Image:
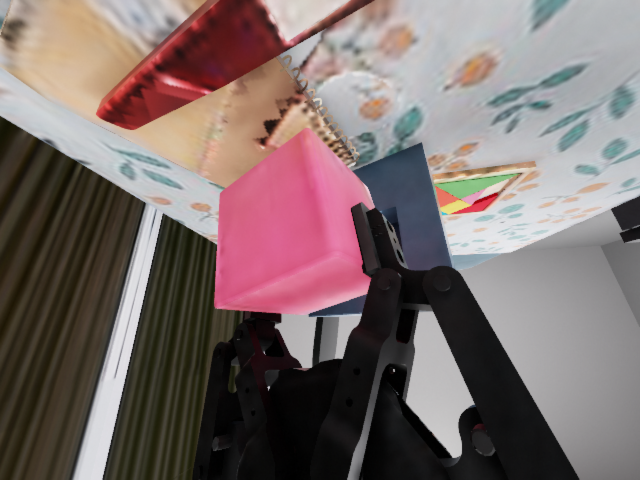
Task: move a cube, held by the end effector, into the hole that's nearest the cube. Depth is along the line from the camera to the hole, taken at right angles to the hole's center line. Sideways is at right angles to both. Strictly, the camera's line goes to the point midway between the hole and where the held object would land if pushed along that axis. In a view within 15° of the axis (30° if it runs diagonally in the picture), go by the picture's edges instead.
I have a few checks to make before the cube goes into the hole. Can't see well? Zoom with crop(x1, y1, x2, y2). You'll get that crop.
crop(210, 120, 450, 360)
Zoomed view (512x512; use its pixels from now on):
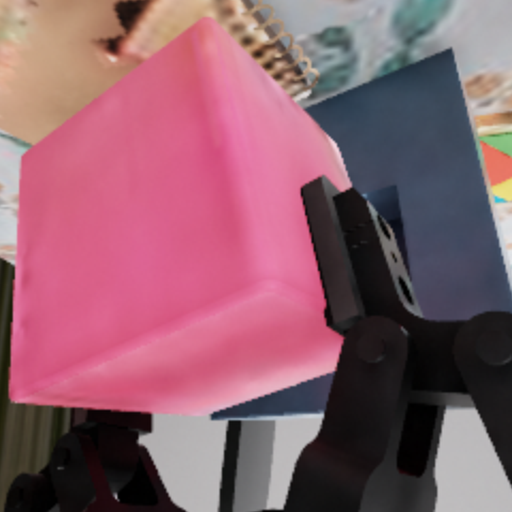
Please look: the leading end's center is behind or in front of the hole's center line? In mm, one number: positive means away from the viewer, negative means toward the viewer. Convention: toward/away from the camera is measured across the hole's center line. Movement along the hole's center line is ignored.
-17.9
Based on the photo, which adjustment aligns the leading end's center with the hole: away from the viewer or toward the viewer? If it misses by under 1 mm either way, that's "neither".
away
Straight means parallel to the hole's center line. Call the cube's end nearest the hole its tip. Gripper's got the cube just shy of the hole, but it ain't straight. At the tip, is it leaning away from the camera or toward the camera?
Toward
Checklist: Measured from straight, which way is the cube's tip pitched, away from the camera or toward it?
The tip is pitched 2° toward the camera.
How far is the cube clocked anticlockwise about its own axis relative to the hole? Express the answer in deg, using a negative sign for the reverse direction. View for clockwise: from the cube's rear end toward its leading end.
12
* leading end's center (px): (270, 279)
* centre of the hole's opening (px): (328, 275)
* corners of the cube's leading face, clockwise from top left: (174, 235), (337, 144), (413, 345), (201, 417)
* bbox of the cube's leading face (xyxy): [174, 144, 413, 417]
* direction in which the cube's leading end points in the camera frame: [0.56, 0.31, 0.77]
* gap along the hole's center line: 70.6 mm
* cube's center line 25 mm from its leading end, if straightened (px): (227, 259)
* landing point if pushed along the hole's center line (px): (347, 316)
